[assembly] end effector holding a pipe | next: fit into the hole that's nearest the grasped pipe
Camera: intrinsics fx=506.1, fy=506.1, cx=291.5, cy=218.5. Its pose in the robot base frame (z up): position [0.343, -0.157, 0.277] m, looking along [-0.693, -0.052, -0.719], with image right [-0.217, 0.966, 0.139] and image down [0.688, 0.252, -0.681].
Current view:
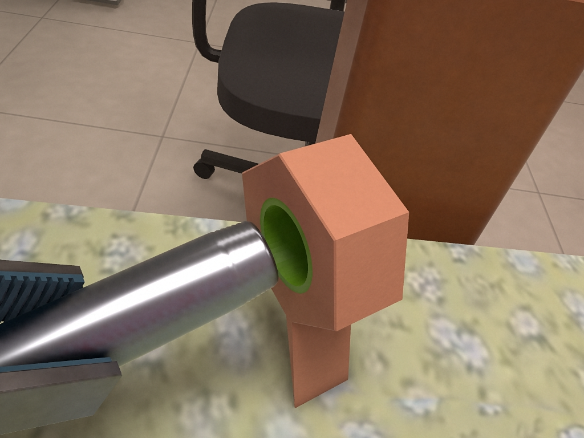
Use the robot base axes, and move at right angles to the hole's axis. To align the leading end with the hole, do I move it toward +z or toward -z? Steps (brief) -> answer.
Move toward the bottom of the picture ≈ 0.8 mm, along [0.60, 0.57, -0.56]
Move away from the viewer ≈ 1.7 mm, along [-0.40, -0.39, -0.83]
z: 0.8 × -0.56 + 1.7 × -0.83 = -1.9 mm
Final answer: -z
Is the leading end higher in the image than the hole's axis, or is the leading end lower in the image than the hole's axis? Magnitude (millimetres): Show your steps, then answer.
Leading end at x=262, y=252, hole at x=284, y=246
Gap along the axis ≈ 11.3 mm
Pushed straight in, it lands at x=285, y=243
Its miss has a component of 1.8 px toward the top of the picture
Scale that way ≈ 2.35 px/mm
Offset = 1.8 / 2.35 = 0.8 mm
Final answer: 0.8 mm higher
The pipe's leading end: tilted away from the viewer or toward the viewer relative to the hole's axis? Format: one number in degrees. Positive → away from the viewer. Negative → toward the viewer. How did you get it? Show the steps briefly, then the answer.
If it were straight, the pipe would be seen about 68° from end-on
It's seen about 76° from end-on
Its back end leans 76 - 68 = 8° away from the viewer, so its leading end points toward the viewer
Final answer: -8
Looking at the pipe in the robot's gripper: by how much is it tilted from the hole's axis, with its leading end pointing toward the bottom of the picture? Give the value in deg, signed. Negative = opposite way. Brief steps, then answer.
Leading end at x=262, y=252
50 mm back along its center line: x=146, y=306
If it were straight, that would be at x=143, y=295
The difference has a component of 10.9 px toward the bottom of the picture
At about 2.66 px/mm, that's 10.9 / 2.66 = 4.1 mm
Its back end leans asin(4.1 / 50) = 5° that way, so its leading end points toward the top of the picture
Final answer: -5
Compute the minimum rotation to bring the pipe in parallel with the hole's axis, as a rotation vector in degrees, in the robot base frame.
[-7, -6, 0]
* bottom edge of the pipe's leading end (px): x=276, y=284
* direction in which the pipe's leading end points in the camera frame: [0.86, -0.39, 0.32]
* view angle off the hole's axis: 66 deg
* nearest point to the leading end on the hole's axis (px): x=261, y=254
